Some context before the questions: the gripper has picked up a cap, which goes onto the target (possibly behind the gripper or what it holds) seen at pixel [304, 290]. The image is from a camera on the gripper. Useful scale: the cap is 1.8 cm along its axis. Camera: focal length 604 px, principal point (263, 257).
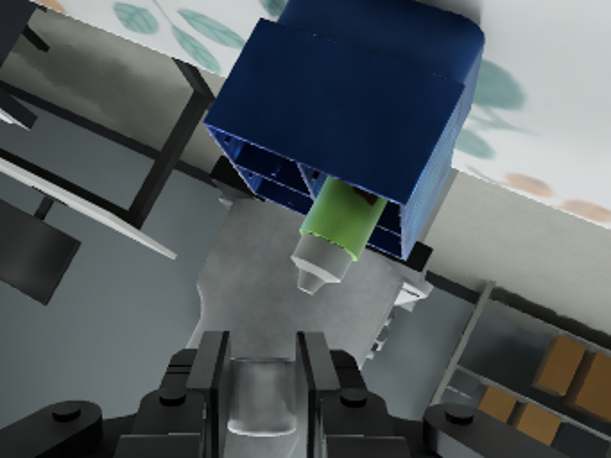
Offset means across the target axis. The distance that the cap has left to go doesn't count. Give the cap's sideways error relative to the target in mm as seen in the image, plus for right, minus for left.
-1.7 mm
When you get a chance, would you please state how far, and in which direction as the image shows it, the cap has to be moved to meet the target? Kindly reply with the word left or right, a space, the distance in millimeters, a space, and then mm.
right 1.7 mm
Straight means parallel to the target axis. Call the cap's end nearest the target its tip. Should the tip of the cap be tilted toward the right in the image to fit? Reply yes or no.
yes
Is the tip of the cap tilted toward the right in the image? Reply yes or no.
no
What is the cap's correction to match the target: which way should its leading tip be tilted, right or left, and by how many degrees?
Right, 27 degrees
